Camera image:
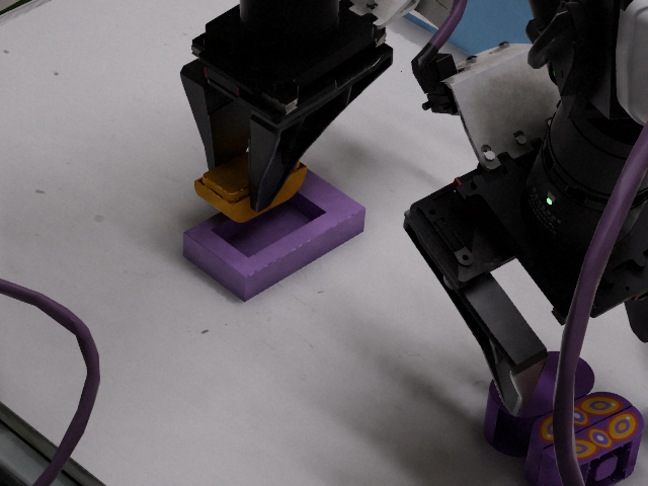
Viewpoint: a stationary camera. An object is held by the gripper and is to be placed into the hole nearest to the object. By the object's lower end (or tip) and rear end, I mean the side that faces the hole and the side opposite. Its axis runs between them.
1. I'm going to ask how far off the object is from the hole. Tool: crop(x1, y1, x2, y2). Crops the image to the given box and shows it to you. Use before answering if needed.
crop(90, 80, 340, 330)
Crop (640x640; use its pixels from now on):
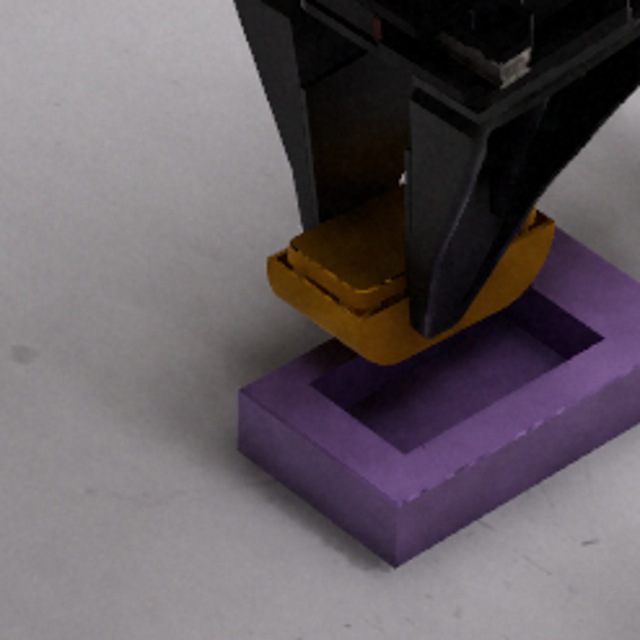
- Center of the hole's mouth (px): (457, 361)
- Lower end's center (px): (407, 303)
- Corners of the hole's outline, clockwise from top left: (307, 384), (508, 271), (605, 338), (404, 455)
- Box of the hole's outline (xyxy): [307, 271, 605, 455]
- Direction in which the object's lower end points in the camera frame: [-0.09, 0.79, 0.61]
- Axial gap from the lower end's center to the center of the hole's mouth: 1.3 mm
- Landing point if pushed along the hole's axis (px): (407, 307)
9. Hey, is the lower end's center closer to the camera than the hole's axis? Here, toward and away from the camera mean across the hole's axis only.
No
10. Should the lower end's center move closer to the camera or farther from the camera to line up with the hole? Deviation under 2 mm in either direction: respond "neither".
Closer
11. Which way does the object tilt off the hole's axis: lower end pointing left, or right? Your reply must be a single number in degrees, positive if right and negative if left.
-1.7
